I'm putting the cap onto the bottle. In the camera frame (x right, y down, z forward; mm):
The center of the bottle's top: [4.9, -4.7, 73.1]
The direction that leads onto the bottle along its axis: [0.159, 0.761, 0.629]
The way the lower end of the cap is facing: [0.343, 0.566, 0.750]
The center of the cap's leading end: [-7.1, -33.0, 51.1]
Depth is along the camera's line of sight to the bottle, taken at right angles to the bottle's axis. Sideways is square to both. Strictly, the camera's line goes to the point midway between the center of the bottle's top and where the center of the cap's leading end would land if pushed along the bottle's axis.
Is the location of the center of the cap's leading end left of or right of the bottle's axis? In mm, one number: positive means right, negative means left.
-6

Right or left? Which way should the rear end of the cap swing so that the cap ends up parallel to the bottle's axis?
right

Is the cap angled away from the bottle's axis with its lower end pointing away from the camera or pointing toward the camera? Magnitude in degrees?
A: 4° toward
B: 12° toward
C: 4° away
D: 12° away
D

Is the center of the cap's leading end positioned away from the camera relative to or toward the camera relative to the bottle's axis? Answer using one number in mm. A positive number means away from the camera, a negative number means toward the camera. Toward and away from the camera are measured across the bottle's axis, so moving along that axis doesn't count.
2
